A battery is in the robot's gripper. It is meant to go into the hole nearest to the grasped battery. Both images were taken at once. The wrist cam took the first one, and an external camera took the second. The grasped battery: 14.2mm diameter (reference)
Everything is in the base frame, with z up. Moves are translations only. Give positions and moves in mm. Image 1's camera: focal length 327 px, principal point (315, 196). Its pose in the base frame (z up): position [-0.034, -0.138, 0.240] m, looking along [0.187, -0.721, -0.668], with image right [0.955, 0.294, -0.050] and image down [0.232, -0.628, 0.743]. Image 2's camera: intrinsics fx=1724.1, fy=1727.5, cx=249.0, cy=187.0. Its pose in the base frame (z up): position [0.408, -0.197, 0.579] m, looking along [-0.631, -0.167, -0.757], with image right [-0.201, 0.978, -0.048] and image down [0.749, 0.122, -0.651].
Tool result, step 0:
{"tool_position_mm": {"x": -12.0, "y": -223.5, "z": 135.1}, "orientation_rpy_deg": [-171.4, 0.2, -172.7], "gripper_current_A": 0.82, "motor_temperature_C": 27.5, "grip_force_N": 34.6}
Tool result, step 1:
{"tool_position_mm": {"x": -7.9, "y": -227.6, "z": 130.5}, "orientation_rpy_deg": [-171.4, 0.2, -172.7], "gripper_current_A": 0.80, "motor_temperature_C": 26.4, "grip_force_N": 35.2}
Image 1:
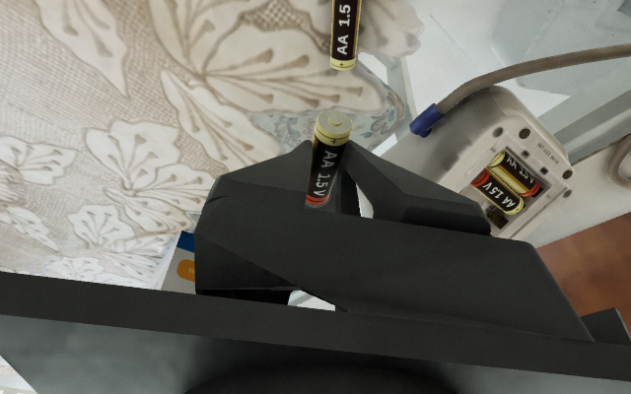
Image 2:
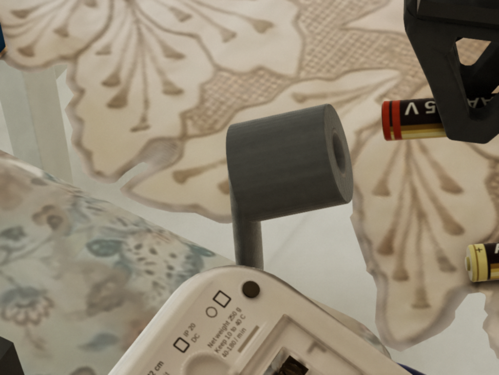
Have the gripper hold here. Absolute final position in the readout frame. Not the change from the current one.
{"x": -7.9, "y": -227.6, "z": 130.5}

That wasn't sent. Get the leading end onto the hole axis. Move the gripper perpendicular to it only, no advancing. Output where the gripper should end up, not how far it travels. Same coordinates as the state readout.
{"x": -7.2, "y": -224.6, "z": 120.8}

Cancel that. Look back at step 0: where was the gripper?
{"x": -12.0, "y": -223.5, "z": 135.1}
